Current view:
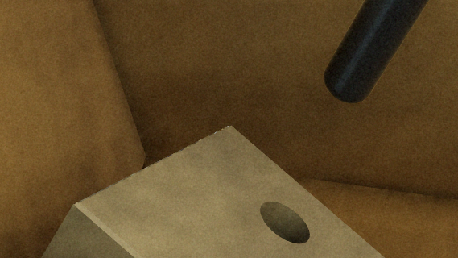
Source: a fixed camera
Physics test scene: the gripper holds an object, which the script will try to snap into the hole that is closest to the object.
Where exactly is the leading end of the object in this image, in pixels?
(341, 91)
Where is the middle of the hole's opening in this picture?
(285, 222)
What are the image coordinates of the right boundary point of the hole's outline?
(308, 239)
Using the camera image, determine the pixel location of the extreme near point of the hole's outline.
(276, 234)
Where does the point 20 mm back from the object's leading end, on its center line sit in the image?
(388, 14)
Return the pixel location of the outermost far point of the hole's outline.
(293, 210)
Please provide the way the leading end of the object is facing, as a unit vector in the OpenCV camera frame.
[-0.43, 0.59, 0.69]
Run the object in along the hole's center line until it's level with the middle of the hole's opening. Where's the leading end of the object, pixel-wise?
(255, 207)
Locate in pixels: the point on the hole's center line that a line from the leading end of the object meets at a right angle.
(372, 108)
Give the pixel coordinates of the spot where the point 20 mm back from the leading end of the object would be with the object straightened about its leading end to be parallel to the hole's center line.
(401, 10)
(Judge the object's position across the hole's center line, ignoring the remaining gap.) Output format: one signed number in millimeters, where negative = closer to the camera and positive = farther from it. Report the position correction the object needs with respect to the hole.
2.5
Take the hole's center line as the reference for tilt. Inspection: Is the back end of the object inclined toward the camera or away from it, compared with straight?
The back end is inclined 15° toward the camera.
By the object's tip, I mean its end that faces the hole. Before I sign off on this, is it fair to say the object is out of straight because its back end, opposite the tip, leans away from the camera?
No
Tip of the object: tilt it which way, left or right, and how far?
4° to the left
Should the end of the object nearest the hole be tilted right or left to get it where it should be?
left
